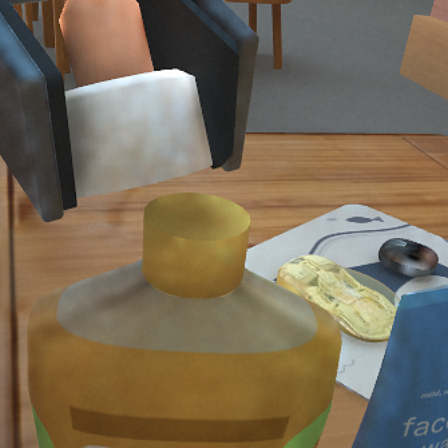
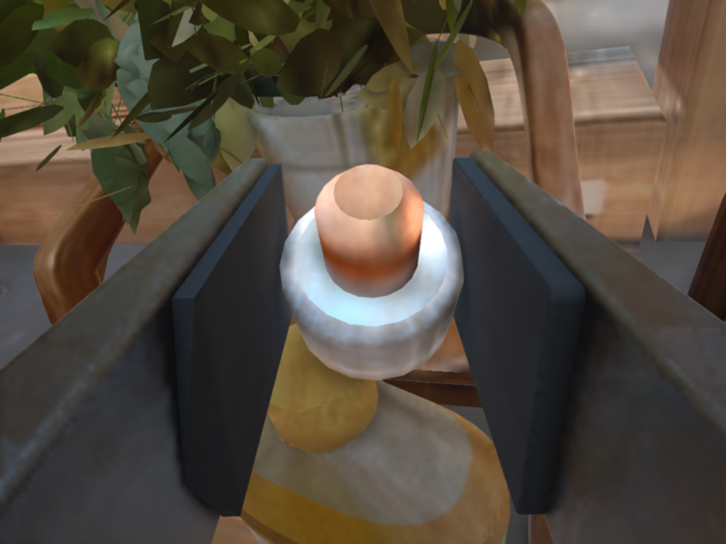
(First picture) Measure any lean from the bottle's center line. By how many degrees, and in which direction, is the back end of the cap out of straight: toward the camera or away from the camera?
17°, away from the camera

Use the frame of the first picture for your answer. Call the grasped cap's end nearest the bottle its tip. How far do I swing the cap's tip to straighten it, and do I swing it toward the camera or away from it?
17°, away from the camera

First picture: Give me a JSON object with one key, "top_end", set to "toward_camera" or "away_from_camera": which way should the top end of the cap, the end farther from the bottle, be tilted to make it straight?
{"top_end": "toward_camera"}

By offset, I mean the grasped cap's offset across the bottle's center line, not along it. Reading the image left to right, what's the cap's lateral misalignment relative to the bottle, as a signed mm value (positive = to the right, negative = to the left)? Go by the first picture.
-13 mm

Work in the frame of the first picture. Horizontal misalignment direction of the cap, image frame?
left

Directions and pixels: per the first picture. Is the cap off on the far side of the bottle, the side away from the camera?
No

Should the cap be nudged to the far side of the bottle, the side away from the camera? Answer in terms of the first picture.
Yes

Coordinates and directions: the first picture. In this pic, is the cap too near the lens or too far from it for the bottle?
Too near

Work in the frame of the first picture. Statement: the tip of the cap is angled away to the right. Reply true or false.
true

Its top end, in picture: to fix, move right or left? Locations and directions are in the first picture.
right

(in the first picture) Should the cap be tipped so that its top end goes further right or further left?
right
